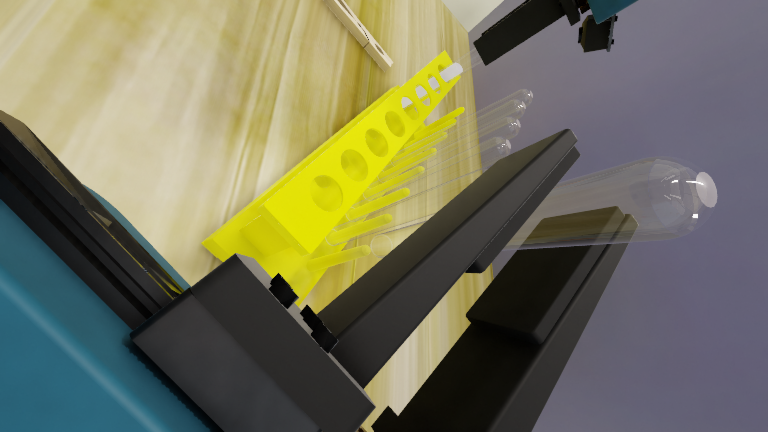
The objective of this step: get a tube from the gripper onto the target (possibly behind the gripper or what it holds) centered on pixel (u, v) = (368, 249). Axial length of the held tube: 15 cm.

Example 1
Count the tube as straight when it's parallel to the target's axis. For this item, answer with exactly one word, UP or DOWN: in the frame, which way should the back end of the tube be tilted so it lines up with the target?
UP

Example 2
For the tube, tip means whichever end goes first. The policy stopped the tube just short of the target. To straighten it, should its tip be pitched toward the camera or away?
Its tip should be pitched toward the camera.

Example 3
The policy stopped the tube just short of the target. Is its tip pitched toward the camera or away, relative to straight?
Its tip is pitched away from the camera.

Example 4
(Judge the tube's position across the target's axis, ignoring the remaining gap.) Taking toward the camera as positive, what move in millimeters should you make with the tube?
7.0 mm
